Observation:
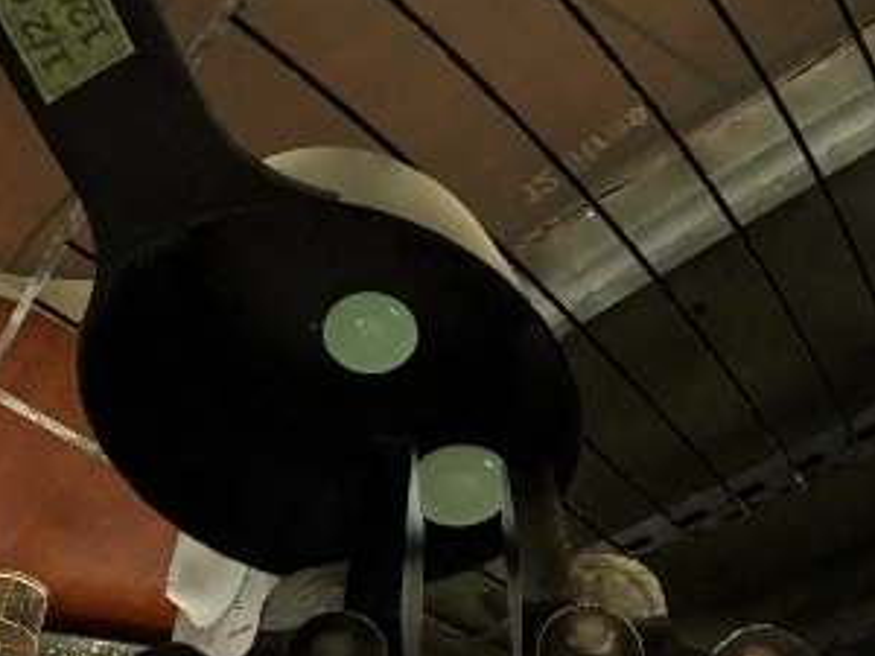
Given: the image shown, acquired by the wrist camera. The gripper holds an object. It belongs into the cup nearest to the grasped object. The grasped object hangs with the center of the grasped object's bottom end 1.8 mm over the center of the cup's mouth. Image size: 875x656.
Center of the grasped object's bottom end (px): (459, 471)
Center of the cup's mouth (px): (332, 447)
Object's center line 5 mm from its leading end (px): (460, 494)
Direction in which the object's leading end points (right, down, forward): [0.00, -0.79, 0.62]
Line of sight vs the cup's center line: 49°
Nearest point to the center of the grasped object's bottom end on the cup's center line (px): (330, 456)
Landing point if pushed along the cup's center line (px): (459, 463)
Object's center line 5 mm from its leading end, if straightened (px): (459, 495)
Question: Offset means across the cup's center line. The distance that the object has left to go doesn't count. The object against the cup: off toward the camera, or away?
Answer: away
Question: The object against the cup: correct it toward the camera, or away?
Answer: toward the camera
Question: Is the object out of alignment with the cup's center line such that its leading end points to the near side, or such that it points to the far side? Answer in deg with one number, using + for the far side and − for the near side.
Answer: 1
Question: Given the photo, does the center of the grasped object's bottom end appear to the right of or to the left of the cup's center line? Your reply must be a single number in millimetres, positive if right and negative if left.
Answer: 21
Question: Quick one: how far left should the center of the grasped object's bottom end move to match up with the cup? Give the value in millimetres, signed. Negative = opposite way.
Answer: 21
